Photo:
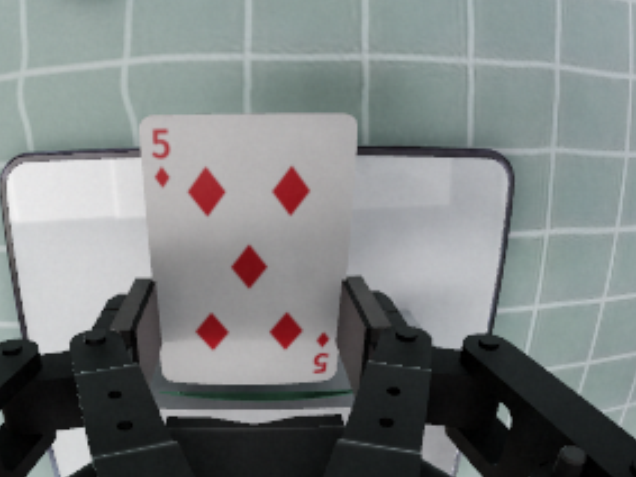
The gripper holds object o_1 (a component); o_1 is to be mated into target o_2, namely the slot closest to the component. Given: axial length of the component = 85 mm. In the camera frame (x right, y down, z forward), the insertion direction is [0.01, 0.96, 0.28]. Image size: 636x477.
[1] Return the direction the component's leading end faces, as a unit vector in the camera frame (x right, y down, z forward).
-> [0.01, 0.91, 0.40]

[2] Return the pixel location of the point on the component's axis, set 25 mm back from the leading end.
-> [249, 318]

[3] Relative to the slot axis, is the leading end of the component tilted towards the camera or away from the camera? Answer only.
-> away

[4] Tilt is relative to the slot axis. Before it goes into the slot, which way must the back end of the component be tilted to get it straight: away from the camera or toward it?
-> The back end must be tilted 7.9° away from the camera.

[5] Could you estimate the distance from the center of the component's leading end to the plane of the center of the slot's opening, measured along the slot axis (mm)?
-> 4.1

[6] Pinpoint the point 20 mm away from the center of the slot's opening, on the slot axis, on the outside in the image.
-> [270, 342]

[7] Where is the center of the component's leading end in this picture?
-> [249, 382]

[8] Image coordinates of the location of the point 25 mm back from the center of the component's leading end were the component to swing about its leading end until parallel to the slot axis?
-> [249, 312]

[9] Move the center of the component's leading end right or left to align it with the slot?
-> right

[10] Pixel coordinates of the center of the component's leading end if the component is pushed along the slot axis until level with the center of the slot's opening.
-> [249, 393]

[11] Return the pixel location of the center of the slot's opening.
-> [269, 396]

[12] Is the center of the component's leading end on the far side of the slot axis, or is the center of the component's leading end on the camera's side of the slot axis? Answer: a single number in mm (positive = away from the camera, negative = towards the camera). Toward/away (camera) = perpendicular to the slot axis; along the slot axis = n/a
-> 1.9

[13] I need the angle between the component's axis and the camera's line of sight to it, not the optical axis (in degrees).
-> 49.2
